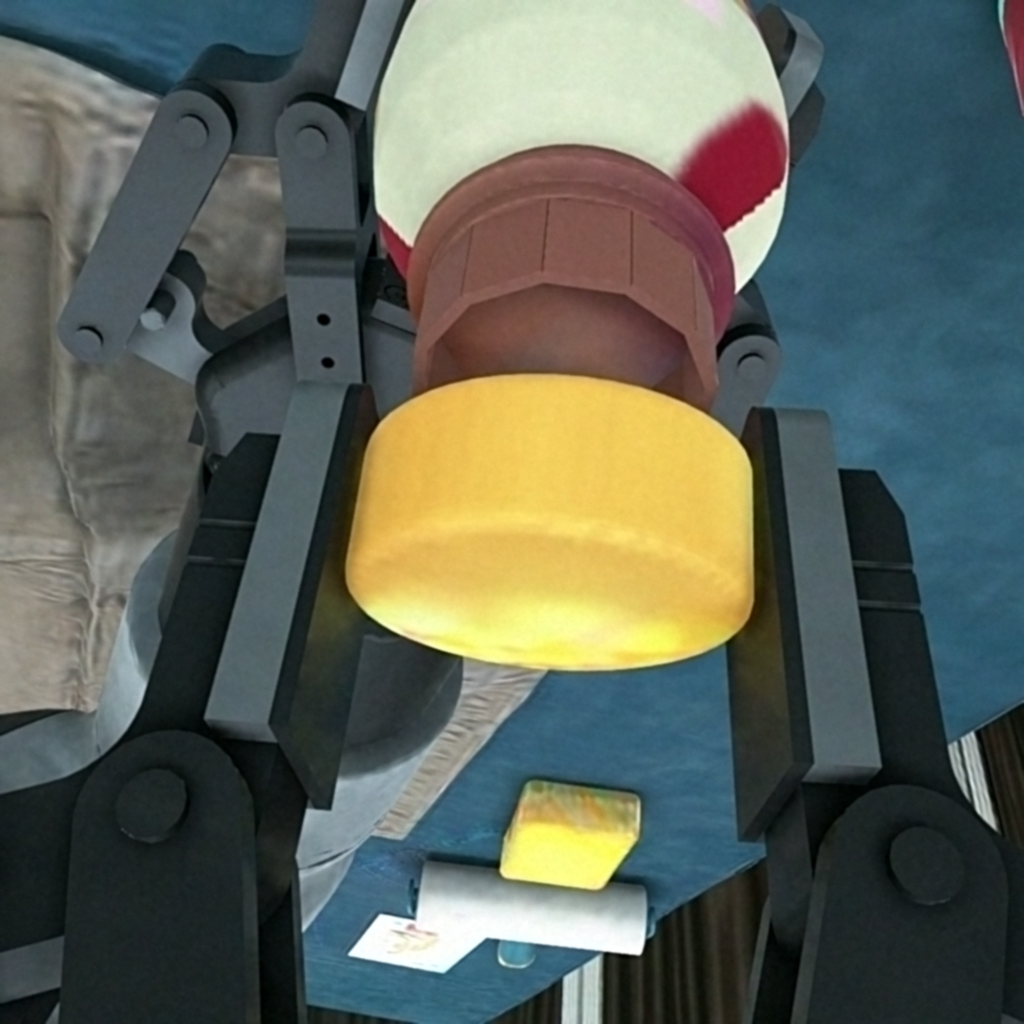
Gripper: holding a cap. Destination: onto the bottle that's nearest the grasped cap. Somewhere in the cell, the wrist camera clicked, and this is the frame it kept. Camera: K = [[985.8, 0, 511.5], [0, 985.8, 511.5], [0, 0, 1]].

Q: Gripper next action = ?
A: Swing the cap's back end 14° towards the camera, pivoting on its leading end. Shift the cap 1 mm left. Then slide it straight on.
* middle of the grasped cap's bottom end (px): [560, 463]
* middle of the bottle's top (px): [561, 399]
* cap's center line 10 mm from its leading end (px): [554, 554]
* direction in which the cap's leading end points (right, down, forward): [0.08, -0.91, 0.42]
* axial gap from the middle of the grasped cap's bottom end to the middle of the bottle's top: 10 mm
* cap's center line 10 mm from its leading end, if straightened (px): [554, 541]
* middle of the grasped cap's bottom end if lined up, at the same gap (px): [555, 465]
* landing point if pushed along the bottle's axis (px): [565, 396]
